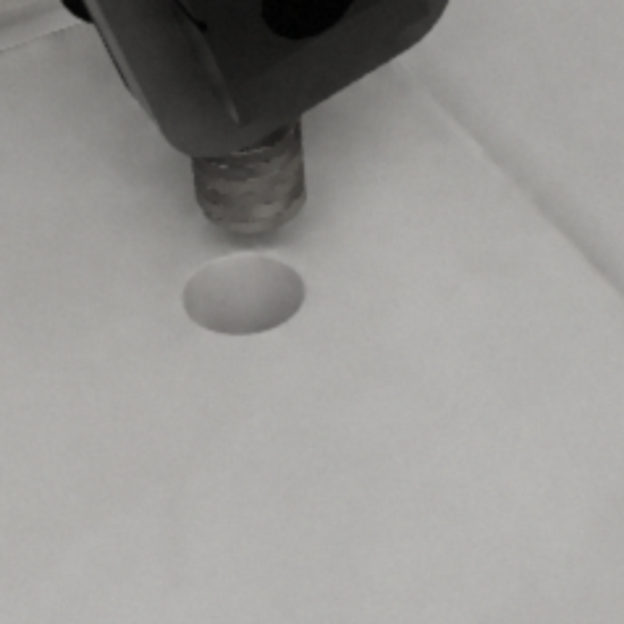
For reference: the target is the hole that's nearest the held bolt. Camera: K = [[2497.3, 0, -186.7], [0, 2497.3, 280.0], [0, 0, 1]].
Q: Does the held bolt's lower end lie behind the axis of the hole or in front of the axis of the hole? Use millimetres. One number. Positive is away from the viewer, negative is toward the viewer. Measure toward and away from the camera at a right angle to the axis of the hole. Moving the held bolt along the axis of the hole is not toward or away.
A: 5.7
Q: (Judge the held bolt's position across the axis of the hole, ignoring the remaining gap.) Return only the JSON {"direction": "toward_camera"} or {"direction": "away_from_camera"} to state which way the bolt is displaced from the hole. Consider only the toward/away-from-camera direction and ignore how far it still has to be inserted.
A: {"direction": "away_from_camera"}
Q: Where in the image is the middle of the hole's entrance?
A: (243, 292)
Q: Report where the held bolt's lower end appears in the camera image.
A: (250, 197)
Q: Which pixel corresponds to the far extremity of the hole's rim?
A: (239, 253)
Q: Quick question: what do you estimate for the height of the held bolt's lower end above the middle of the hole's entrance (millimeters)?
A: 4.4
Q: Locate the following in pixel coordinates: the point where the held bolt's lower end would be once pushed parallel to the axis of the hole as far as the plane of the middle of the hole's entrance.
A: (255, 241)
